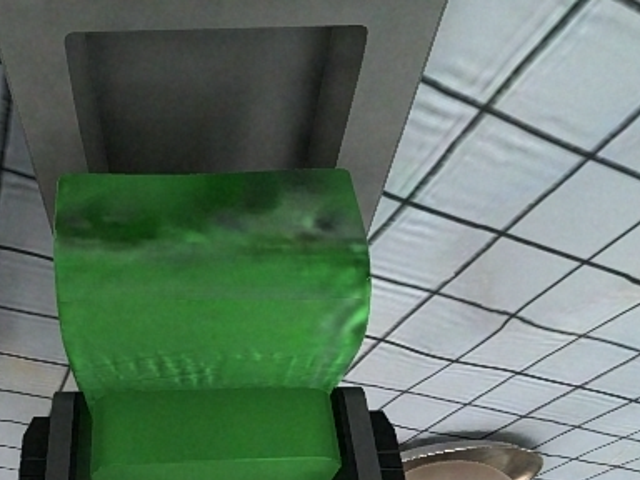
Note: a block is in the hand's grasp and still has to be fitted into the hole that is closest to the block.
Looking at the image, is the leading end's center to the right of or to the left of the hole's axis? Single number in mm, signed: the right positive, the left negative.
-4.7

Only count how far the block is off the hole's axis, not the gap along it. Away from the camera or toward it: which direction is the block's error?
Away from the camera.

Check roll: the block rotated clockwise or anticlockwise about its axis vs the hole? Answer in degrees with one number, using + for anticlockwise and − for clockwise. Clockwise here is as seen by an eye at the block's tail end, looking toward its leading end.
-1

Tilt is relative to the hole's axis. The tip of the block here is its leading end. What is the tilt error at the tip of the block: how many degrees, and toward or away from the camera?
2° toward the camera

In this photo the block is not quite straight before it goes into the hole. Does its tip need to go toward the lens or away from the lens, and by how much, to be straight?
Away from the lens, 2°

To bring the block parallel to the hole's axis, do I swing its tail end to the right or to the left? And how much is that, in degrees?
left, 1 degree

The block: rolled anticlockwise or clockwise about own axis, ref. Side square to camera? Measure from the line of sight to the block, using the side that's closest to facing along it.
clockwise
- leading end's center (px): (200, 266)
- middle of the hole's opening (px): (212, 161)
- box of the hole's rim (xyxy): [60, 24, 371, 254]
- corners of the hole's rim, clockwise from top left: (60, 32), (371, 24), (316, 249), (104, 254)
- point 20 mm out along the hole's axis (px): (215, 213)
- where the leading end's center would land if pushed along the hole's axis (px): (197, 202)
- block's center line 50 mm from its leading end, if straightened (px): (206, 434)
